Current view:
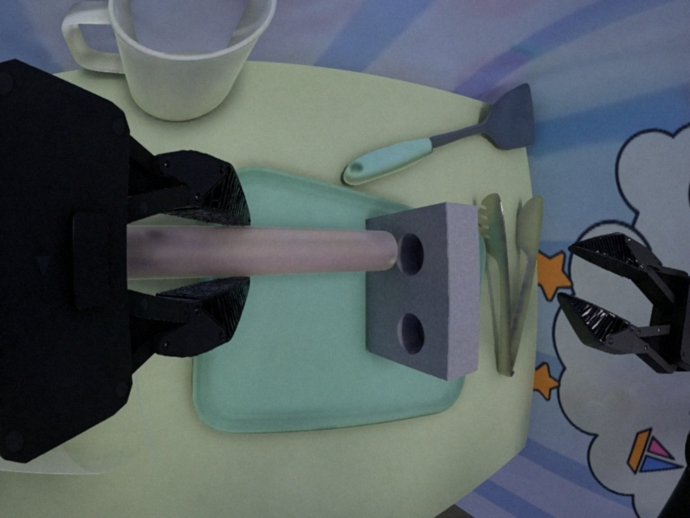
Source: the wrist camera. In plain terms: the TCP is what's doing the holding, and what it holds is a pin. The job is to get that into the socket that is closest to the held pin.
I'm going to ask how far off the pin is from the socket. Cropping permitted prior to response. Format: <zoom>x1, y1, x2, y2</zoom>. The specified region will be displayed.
<zoom>220, 140, 470, 390</zoom>
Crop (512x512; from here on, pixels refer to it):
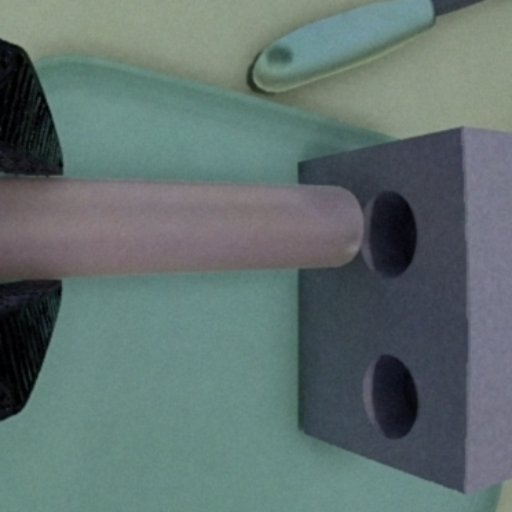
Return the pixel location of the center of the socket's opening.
[386, 234]
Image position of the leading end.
[339, 226]
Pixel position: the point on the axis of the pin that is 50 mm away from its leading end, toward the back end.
[225, 226]
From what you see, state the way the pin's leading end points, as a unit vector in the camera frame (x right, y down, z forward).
[0.84, -0.02, 0.54]
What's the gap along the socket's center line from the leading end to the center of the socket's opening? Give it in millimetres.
13.7 mm
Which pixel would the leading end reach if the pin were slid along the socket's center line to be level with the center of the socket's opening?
[368, 226]
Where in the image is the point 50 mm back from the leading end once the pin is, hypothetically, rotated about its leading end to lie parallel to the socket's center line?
[220, 228]
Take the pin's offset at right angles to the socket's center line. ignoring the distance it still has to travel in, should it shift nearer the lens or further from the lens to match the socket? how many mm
nearer the lens, 11.0 mm
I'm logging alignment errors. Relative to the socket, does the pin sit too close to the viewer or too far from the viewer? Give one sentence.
It sits too far from the viewer.
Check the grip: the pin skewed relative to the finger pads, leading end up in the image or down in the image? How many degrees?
0°
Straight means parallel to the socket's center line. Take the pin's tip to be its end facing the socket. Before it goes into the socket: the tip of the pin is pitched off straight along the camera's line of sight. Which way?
Away from the lens
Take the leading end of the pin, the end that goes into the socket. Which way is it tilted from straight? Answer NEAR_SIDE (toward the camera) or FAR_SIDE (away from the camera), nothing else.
FAR_SIDE
